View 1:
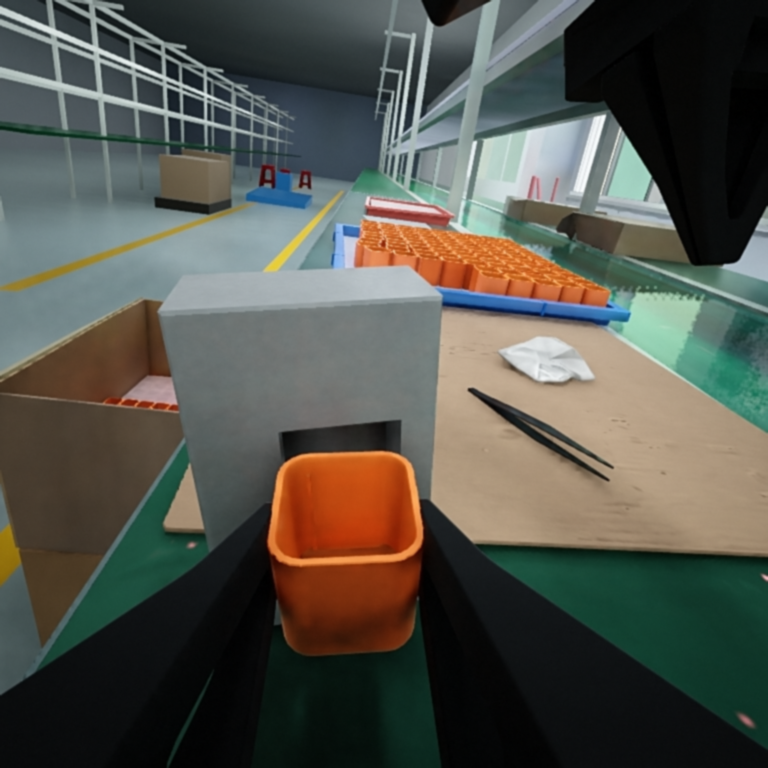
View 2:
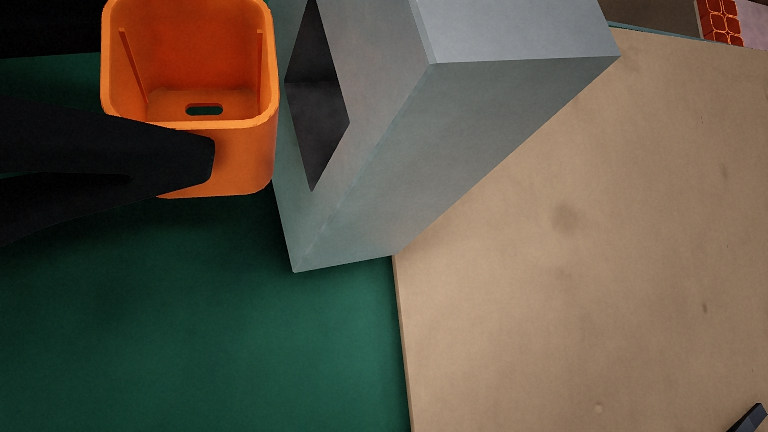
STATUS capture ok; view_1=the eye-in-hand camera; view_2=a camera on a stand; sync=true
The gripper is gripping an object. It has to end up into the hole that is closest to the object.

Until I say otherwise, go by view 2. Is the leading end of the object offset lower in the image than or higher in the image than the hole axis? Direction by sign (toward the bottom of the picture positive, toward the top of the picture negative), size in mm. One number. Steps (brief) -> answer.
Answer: Leading end at (273, 101), hole at (311, 99)
Gap along the axis ≈ 8.8 mm
Pushed straight in, it lands at (311, 99)
Its miss has a component of 0.2 px toward the top of the picture
Scale that way ≈ 4.43 px/mm
Offset = 0.2 / 4.43 = 0.0 mm
Answer: 0.0
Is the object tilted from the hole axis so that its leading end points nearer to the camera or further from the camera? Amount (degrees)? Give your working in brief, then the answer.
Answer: If it were straight, the object would be seen about 76° from end-on
It's seen about 86° from end-on
Its rear end leans 86 - 76 = 10° further from the camera, so its leading end points nearer to the camera
Answer: 10° nearer
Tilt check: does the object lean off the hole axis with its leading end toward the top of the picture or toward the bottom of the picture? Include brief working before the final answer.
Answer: Leading end at (273, 101)
30 mm back along its center line: (130, 102)
If it were straight, that would be at (129, 110)
The difference has a component of 7.7 px toward the top of the picture
At about 4.93 px/mm, that's 7.7 / 4.93 = 1.6 mm
Its rear end leans asin(1.6 / 30) = 3° that way, so its leading end points toward the bottom of the picture
Answer: down
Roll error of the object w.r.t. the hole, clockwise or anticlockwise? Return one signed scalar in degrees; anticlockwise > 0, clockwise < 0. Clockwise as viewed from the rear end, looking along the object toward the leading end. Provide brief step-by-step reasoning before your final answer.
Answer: Across its leading end, its midline runs from (269, 52) to (278, 153)
Matched to the hole, that would run from (269, 52) to (278, 153)
So it's rolled about 0°
Answer: 0
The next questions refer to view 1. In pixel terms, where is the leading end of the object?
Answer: (347, 501)
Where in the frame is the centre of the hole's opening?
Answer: (343, 480)
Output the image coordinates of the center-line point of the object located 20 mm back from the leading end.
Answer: (348, 565)
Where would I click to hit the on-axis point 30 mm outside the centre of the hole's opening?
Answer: (360, 561)
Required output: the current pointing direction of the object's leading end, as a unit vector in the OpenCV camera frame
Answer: [-0.07, -0.54, 0.84]
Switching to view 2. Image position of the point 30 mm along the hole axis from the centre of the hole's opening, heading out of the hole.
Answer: (174, 107)
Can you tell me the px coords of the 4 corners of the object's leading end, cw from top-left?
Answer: (272, 0), (282, 112), (275, 185), (267, 93)
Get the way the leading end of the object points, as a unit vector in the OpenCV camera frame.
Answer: [0.97, -0.06, 0.25]
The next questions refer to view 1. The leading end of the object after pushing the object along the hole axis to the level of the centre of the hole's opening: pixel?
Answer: (343, 481)
